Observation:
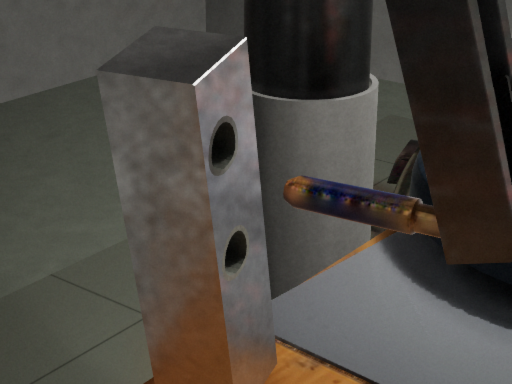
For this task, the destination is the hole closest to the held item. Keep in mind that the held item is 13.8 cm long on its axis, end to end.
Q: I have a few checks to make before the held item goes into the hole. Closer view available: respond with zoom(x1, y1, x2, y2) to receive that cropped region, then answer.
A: zoom(120, 0, 420, 300)
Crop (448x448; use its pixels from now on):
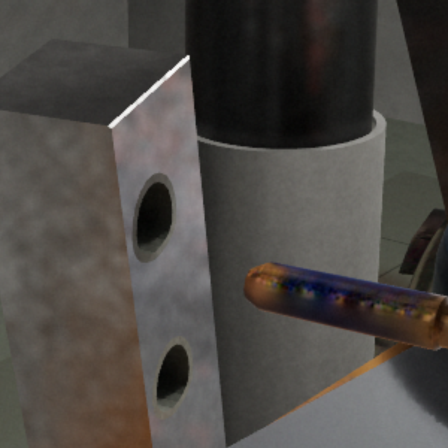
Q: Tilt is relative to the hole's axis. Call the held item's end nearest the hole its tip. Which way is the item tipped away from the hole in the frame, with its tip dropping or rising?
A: rising
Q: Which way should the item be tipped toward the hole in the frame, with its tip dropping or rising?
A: dropping
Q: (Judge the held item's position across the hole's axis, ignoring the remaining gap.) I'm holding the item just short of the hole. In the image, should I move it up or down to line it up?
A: up
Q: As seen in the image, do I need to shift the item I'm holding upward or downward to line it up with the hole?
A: upward
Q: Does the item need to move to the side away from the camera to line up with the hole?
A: No
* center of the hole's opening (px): [155, 220]
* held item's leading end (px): [251, 283]
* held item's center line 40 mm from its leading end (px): [414, 320]
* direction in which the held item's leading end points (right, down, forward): [-0.87, -0.20, 0.45]
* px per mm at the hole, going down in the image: 4.3
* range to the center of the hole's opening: 33.7 cm
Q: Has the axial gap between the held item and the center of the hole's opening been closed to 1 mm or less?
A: no
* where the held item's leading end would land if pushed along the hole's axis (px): [158, 266]
